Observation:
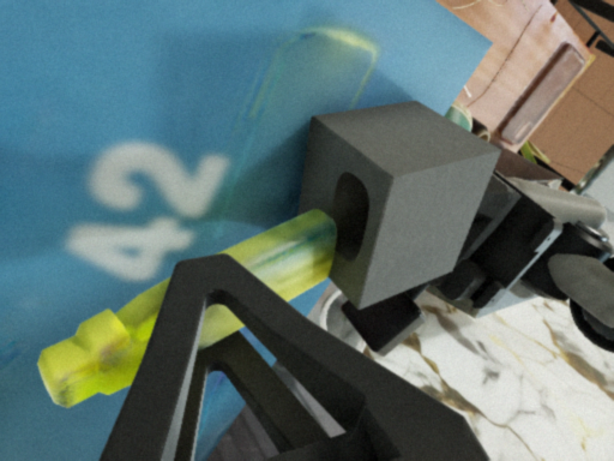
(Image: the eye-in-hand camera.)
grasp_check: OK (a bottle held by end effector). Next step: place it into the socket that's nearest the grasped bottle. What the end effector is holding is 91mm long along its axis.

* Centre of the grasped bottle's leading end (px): (324, 242)
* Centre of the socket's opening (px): (347, 218)
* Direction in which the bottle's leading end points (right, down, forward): [0.72, -0.34, 0.60]
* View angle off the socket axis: 56 deg
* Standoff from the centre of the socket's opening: 2 mm
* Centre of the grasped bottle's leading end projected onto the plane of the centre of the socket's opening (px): (329, 241)
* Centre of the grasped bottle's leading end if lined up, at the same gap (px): (342, 219)

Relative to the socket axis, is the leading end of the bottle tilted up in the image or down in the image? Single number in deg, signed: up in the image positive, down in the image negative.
7

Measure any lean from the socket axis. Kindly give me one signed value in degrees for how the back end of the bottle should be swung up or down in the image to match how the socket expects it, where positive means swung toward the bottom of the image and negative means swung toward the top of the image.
-7°

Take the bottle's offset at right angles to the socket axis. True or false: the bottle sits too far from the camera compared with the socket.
True

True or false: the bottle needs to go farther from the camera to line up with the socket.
False

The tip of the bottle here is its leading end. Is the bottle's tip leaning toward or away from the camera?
It's leaning away from the camera.

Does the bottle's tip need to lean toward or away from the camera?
It needs to lean toward the camera.
